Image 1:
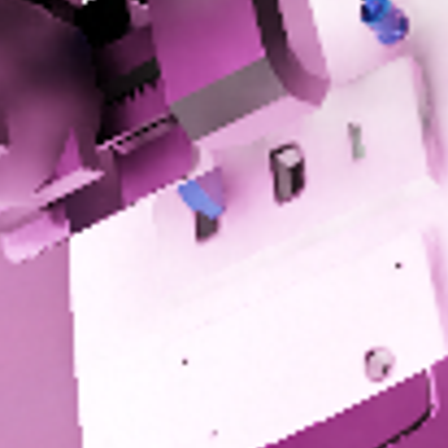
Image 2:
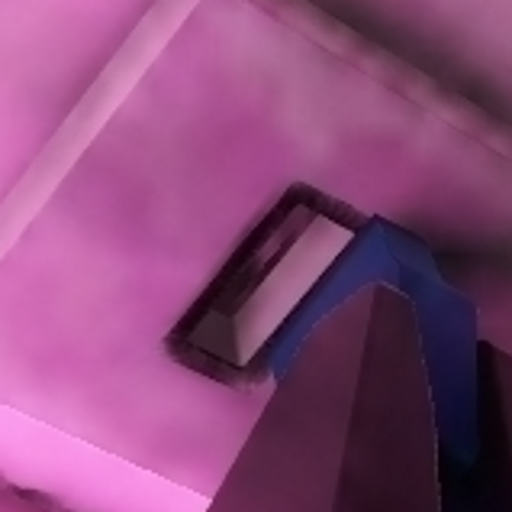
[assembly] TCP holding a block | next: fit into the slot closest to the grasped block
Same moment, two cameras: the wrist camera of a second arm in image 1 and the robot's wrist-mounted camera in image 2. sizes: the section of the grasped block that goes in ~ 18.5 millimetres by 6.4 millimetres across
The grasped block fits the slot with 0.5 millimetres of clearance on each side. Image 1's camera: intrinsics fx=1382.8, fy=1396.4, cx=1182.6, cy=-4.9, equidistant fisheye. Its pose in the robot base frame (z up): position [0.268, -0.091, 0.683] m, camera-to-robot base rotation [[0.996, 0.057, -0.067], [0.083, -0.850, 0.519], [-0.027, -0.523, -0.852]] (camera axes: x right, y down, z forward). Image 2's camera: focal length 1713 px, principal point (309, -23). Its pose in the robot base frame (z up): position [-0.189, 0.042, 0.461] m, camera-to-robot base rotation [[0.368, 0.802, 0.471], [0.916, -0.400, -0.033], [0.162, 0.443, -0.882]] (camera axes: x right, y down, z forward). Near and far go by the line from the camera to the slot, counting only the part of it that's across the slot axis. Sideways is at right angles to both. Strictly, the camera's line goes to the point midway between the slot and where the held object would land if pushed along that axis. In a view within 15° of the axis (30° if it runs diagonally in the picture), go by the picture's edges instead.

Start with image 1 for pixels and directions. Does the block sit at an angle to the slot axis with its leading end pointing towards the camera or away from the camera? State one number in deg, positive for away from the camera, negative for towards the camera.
-1

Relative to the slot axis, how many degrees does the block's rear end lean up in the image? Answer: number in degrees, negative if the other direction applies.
+1

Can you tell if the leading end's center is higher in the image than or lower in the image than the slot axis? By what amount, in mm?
7.4 mm higher

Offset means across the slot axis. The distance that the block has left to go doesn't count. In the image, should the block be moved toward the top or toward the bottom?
Bottom

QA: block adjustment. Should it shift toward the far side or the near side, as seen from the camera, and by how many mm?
Far side, 1.2 mm

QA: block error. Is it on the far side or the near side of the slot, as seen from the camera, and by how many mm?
Near side, 1.2 mm
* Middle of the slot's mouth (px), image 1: (206, 211)
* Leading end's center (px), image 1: (217, 193)
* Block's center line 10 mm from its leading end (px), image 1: (200, 180)
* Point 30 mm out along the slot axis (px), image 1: (155, 173)
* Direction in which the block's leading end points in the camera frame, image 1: [0.04, 0.54, 0.84]
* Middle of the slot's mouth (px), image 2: (270, 289)
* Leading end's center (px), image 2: (345, 295)
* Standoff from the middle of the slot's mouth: 1.2 mm
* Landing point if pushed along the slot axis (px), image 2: (343, 288)
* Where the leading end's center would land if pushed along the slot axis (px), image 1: (218, 195)

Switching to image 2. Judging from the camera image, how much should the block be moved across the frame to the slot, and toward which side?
7.1 mm toward the left

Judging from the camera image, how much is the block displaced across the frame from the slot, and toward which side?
7.1 mm toward the right
